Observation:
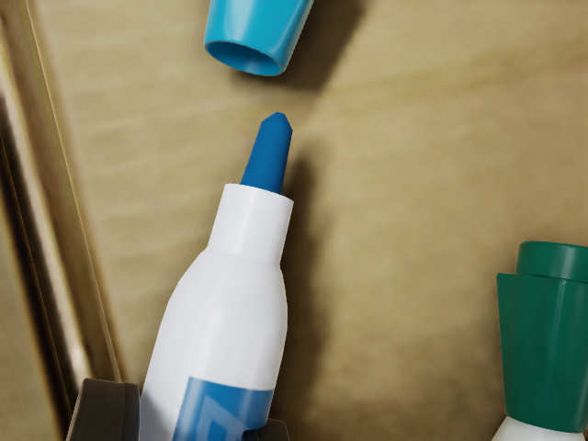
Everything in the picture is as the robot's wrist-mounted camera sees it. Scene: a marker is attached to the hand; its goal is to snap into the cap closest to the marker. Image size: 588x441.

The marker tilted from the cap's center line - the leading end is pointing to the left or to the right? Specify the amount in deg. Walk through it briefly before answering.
Leading end at (280,113)
30 mm back along its center line: (227,318)
If it were straight, that would be at (222,316)
The difference has a component of 5.2 px to the right
At about 7.19 px/mm, that's 5.2 / 7.19 = 0.7 mm
Its tail end leans asin(0.7 / 30) = 1° that way, so its leading end points to the left
Answer: left, 1°

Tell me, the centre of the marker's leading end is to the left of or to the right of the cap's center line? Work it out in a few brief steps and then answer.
Leading end at (280,113), cap at (244,59)
Gap along the axis ≈ 6.4 mm
Pushed straight in, it lands at (291,72)
Its miss has a component of 49.6 px to the right
Scale that way ≈ 6.94 px/mm
Offset = 49.6 / 6.94 = 7.1 mm
Answer: right
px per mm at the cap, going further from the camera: 2.2
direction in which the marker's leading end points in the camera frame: [0.24, -0.96, 0.11]
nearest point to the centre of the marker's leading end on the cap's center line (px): (231,100)
